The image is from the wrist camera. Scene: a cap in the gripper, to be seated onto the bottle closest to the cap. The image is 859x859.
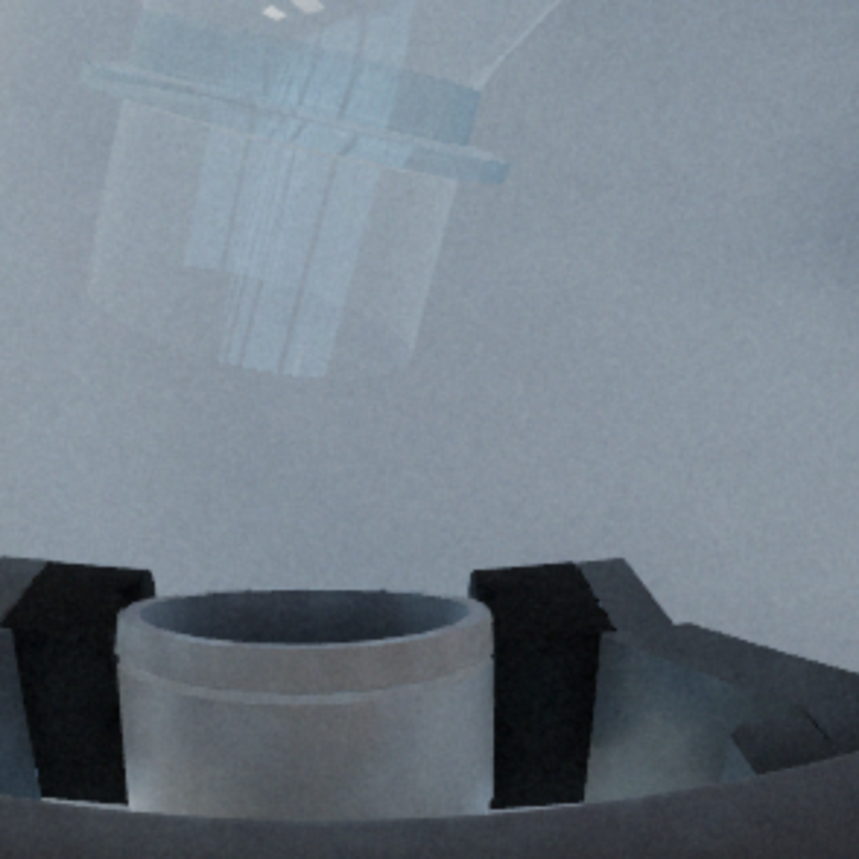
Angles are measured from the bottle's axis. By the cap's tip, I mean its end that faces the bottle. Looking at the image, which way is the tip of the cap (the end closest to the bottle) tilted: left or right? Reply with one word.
left

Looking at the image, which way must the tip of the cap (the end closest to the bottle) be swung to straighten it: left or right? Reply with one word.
right

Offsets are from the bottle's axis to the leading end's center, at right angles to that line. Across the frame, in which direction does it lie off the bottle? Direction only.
right

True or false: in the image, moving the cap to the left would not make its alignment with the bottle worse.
True

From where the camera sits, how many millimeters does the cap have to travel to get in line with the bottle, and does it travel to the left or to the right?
10 mm, to the left

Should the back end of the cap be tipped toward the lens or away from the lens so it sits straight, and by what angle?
Away from the lens, 24°

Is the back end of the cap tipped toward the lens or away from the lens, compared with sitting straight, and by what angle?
Toward the lens, 24°

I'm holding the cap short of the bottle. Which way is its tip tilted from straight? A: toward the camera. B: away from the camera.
B
